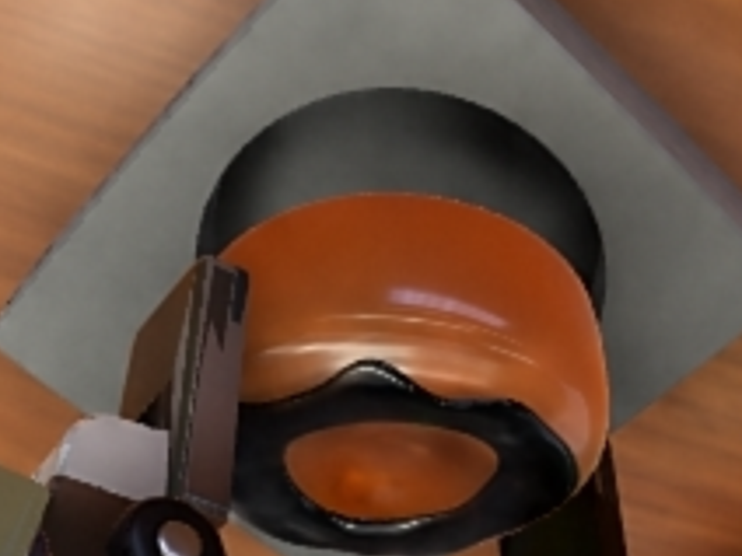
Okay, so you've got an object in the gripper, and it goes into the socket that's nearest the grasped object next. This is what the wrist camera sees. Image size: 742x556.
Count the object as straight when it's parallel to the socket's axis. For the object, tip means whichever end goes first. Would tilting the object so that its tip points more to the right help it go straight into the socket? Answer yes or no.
yes

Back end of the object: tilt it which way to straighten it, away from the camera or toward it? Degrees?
Toward the camera, 19°
